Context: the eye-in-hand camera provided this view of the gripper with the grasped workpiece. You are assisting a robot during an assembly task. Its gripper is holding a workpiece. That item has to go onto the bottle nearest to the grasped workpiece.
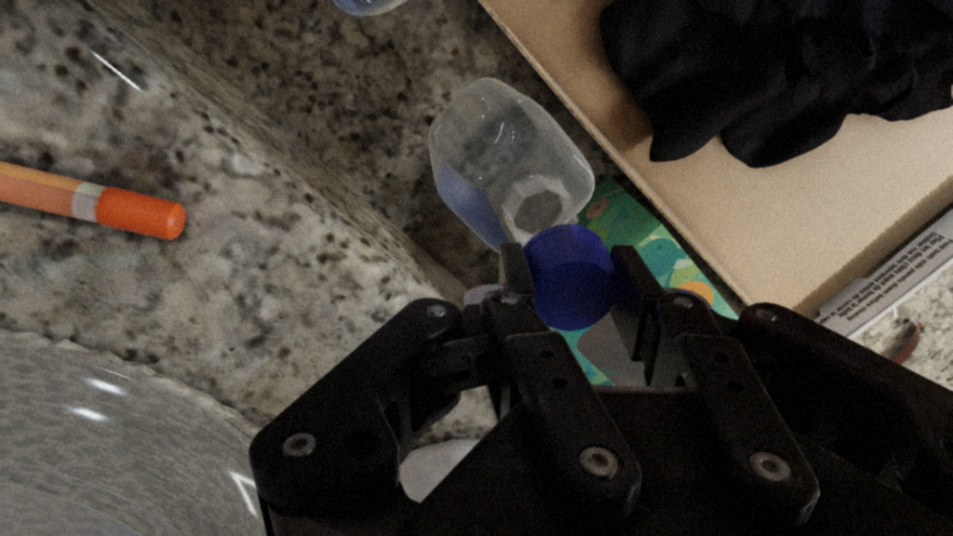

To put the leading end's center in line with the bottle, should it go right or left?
left
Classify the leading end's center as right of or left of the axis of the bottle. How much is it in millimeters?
right, 2.6 mm
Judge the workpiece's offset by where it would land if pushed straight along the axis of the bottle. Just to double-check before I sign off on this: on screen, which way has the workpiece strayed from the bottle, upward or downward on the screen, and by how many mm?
Downward, 10.4 mm
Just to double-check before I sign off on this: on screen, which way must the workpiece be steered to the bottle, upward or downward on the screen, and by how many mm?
Upward, 10.4 mm
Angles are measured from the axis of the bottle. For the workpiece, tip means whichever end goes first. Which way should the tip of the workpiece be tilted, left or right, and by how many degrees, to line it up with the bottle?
Left, 6 degrees
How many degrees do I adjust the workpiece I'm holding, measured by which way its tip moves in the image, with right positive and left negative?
-6°
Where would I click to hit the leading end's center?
[562, 265]
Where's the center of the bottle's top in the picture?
[544, 220]
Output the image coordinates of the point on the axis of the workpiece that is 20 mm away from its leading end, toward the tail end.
[573, 294]
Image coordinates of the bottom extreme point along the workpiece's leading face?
[559, 304]
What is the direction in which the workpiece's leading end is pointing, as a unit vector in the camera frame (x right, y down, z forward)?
[-0.02, -0.46, 0.89]
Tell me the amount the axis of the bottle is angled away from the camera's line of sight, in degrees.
24°
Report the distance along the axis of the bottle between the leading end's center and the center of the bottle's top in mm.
17.7 mm
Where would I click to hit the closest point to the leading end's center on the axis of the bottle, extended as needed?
[557, 237]
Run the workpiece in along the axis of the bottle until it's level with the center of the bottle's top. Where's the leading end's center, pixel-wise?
[549, 246]
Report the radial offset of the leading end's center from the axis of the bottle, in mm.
10.7 mm
